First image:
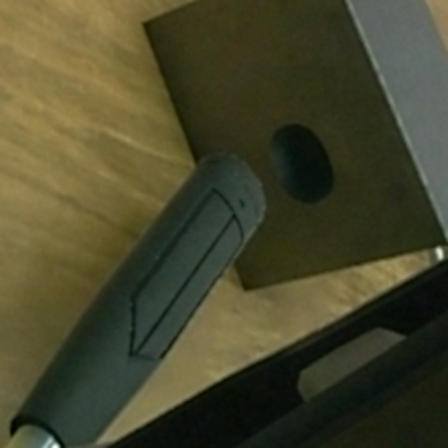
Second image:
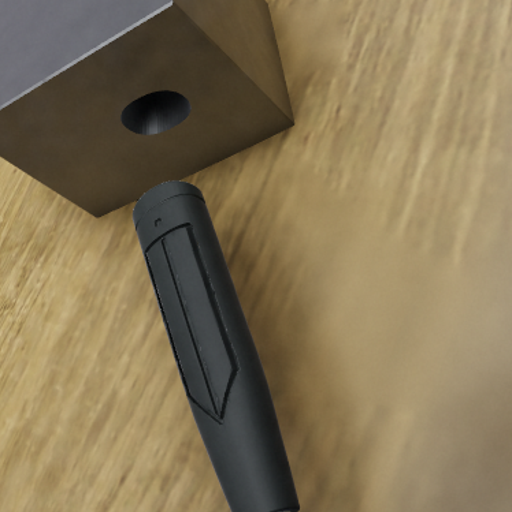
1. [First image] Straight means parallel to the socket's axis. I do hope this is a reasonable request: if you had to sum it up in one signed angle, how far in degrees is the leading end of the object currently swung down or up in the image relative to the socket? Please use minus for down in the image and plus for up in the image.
+12.0°

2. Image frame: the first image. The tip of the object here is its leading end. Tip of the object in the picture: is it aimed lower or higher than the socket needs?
higher

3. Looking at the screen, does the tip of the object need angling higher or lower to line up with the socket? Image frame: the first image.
Lower

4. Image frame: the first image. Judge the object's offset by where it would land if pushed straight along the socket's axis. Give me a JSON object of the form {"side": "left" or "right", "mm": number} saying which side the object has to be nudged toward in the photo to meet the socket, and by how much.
{"side": "right", "mm": 6.8}

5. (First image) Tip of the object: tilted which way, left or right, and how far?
3.6° to the left

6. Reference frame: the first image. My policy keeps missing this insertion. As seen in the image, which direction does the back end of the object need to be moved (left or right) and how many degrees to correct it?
Left, 3.6 degrees
